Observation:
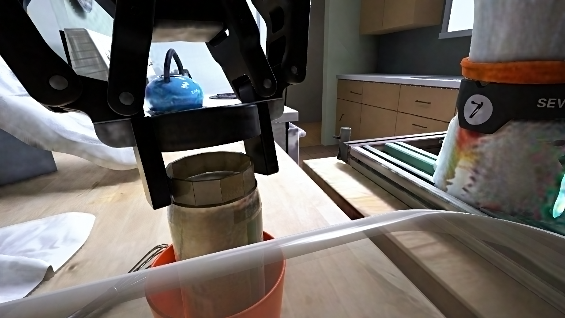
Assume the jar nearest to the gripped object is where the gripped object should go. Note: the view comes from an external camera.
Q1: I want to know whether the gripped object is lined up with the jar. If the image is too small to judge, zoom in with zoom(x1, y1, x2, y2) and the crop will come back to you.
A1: zoom(120, 90, 310, 280)
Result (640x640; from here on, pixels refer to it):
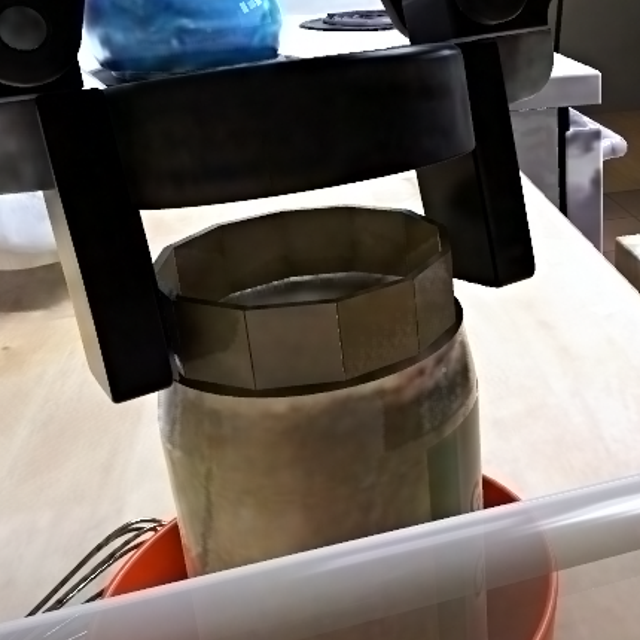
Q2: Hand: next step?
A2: Tilt the gripped object's back end 4° right and 8° toward the camera, pivoting on its lower end. Shift the gripped object 0.9 mm left and 2.1 mm away from the camera. Then guide it straight on.
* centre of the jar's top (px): (305, 248)
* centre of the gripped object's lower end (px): (303, 176)
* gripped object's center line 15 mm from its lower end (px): (283, 68)
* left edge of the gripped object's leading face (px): (116, 206)
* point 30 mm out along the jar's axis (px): (280, 39)
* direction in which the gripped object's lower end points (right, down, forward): [0.13, 0.97, 0.22]
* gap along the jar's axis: 11.4 mm
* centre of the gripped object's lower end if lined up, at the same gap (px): (296, 173)
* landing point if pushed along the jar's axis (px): (312, 252)
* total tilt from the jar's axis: 9°
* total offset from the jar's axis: 2.3 mm
